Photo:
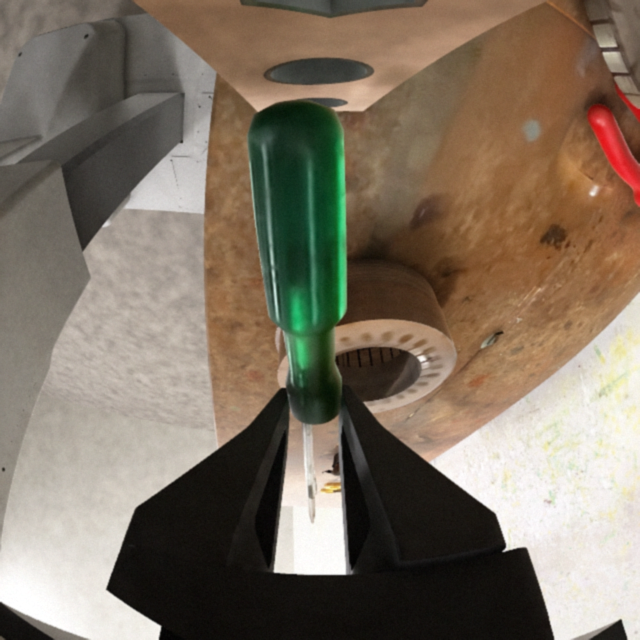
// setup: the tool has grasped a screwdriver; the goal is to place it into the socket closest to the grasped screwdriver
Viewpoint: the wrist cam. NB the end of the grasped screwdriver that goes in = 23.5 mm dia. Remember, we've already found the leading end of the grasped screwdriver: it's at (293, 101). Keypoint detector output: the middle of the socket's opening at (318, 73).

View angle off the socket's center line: 75°

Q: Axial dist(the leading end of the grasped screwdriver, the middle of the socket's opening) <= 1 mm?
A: No
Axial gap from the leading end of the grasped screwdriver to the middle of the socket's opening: 8.8 mm
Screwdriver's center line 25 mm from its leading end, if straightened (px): (298, 198)
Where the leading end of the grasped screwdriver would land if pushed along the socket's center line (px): (291, 69)

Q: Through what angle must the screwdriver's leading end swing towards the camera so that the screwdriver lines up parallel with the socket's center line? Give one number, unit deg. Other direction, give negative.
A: -1

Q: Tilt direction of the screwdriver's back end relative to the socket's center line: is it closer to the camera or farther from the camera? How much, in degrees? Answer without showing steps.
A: 1° farther

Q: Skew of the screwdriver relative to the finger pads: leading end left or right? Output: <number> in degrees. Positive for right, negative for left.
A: -5

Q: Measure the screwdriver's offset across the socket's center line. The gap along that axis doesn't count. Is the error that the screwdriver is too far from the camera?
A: No

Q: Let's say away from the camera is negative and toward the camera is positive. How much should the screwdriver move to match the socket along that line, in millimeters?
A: -5.5 mm
